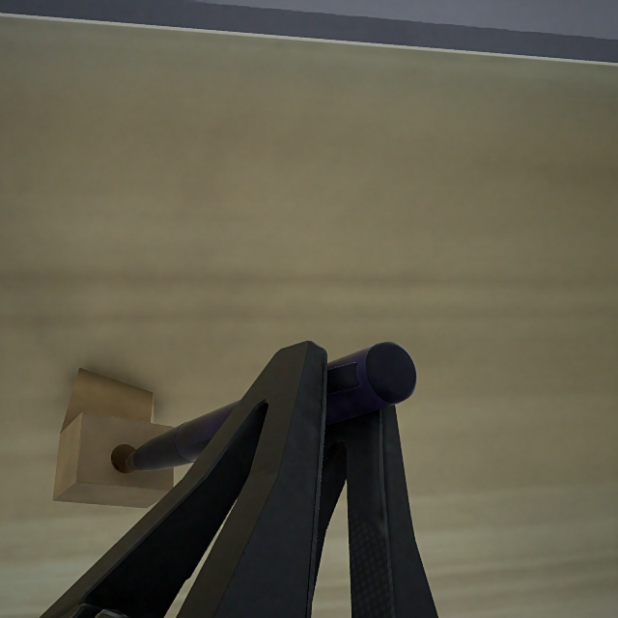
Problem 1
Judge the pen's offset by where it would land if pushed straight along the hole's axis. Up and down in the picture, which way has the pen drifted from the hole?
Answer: Down
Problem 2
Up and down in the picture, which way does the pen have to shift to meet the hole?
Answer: Up
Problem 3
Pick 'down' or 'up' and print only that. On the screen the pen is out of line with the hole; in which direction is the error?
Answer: down
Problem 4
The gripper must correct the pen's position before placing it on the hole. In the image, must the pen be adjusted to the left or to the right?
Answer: To the left
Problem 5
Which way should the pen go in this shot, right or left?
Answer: It should go left.
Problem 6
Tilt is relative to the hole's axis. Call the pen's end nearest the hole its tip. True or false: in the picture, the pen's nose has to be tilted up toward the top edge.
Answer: False
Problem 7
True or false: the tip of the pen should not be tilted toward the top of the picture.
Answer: True
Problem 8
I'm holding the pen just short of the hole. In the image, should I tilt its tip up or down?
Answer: Down
